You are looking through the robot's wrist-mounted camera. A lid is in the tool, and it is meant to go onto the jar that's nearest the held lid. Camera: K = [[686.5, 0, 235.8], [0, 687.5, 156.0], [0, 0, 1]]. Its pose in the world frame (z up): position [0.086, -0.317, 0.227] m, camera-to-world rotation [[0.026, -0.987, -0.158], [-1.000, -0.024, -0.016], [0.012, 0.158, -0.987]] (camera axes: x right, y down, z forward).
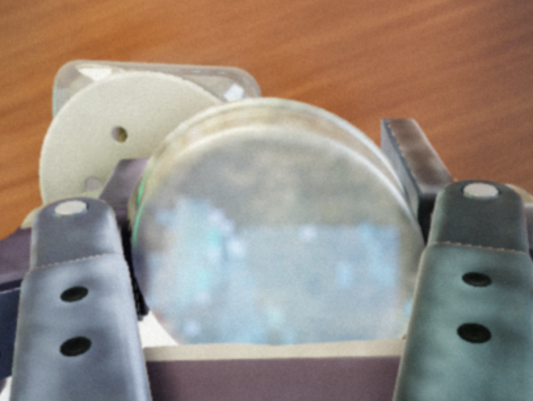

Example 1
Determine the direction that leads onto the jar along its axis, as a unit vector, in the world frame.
[0.00, 0.00, -1.00]

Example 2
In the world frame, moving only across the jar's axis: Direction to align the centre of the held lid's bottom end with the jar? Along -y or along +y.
+y

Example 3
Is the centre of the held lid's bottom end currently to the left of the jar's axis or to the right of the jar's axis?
right

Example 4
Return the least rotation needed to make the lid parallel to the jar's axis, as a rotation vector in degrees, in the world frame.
[3, 13, 0]

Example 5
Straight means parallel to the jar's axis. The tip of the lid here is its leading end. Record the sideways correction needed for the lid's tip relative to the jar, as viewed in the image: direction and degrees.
Left, 3°

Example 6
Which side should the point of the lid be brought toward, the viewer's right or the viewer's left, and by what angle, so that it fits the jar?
The viewer's left, 3°

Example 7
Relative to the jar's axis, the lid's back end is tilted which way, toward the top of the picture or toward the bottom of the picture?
down

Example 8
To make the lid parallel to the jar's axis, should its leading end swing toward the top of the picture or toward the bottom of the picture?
down

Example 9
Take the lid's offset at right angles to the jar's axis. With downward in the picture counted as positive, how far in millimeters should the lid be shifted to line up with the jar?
-5.1 mm

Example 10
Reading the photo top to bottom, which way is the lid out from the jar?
Toward the bottom

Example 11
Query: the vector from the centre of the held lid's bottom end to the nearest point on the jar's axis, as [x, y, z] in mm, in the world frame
[4.6, 21.5, 0.0]
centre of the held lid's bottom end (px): (274, 233)
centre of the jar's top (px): (153, 187)
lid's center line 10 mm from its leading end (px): (275, 265)
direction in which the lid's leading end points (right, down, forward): [0.05, -0.38, 0.93]

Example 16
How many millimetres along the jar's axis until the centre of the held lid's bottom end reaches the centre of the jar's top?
Can't tell exactly from nearly end-on: probably 11 to 25 mm. A side view would settle it.
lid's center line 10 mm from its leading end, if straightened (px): (279, 251)
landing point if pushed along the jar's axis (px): (270, 214)
